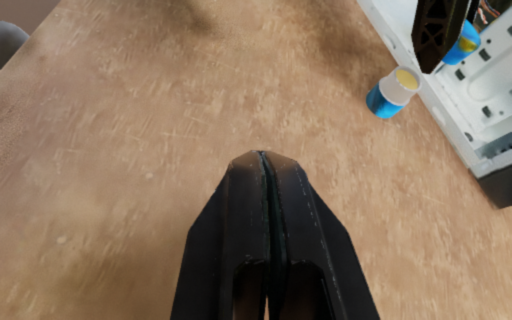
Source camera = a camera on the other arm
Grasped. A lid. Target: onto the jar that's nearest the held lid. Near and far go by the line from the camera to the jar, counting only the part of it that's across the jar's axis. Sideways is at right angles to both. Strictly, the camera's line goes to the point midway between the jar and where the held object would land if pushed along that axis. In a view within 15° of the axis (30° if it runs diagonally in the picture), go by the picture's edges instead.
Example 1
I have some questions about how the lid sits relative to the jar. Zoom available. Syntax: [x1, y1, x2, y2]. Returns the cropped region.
[360, 10, 470, 120]
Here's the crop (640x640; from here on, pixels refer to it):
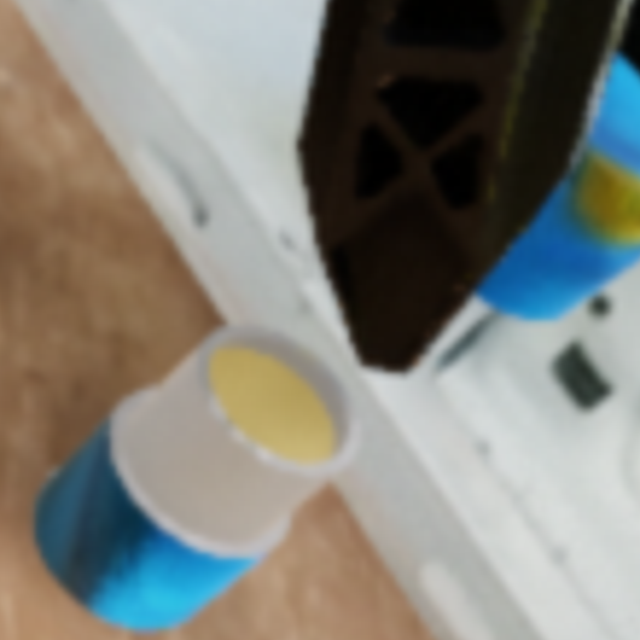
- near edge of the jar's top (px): (235, 439)
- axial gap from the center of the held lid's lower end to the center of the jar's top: 34.5 mm
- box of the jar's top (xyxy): [196, 324, 360, 474]
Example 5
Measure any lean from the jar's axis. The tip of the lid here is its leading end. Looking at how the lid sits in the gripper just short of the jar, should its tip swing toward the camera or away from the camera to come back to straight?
Its tip should swing 7° away from the camera.
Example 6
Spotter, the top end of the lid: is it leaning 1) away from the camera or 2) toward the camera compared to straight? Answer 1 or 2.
1
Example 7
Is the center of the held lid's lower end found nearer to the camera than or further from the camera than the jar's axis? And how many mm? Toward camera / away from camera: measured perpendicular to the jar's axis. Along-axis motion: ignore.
0.6 mm further
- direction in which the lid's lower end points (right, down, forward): [-0.40, 0.42, 0.81]
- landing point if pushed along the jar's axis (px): (280, 396)
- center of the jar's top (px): (279, 398)
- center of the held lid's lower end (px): (470, 220)
